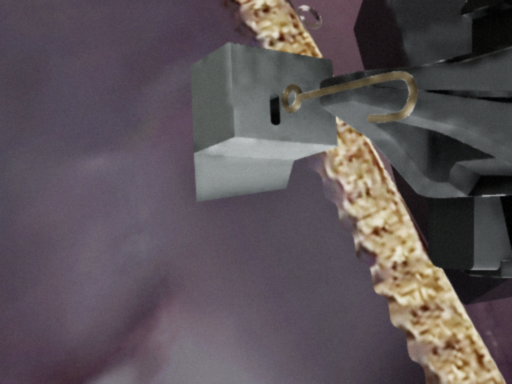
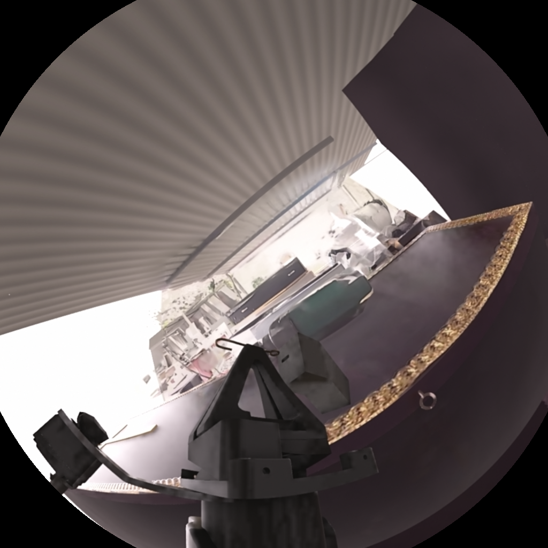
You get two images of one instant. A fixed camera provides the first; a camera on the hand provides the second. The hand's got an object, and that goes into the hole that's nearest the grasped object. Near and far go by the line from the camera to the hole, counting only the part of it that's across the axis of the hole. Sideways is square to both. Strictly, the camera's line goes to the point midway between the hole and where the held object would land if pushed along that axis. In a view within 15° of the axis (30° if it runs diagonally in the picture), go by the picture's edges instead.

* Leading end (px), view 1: (282, 99)
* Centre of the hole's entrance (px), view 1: (274, 108)
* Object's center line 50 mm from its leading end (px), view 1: (416, 77)
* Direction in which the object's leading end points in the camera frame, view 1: [-0.59, 0.00, 0.81]
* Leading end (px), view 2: (279, 353)
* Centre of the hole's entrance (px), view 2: (285, 358)
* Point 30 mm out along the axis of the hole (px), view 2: (252, 346)
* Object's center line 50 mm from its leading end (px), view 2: (217, 338)
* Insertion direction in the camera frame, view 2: [0.81, 0.47, 0.34]
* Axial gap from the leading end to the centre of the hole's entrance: 6.6 mm
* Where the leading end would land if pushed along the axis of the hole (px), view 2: (285, 356)
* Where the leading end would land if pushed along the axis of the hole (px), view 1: (269, 105)

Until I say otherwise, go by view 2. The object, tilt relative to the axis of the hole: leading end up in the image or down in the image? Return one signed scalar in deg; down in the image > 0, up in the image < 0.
-8.0

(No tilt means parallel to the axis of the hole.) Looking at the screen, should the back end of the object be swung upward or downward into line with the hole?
upward

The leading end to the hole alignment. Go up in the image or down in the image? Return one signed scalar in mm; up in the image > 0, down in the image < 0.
-1.8

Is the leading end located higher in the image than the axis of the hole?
Yes

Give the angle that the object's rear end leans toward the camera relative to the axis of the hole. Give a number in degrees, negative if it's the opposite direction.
-3.4

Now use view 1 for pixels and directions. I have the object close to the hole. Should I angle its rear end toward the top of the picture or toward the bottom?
Top

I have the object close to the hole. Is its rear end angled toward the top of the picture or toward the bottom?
Bottom
